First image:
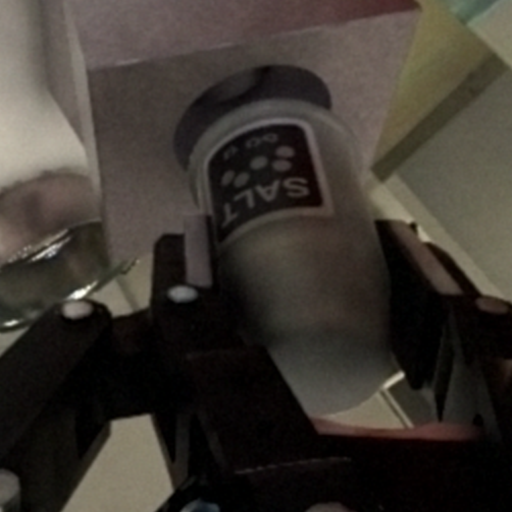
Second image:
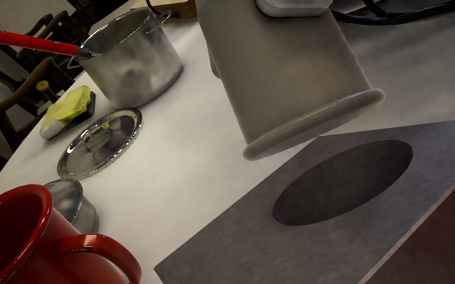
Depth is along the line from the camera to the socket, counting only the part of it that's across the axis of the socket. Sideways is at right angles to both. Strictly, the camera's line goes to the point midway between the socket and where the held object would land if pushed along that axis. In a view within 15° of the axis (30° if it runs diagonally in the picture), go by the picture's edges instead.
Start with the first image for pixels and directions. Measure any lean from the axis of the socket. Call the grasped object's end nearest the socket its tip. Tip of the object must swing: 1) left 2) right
1
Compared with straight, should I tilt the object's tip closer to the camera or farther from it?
Closer to the camera.
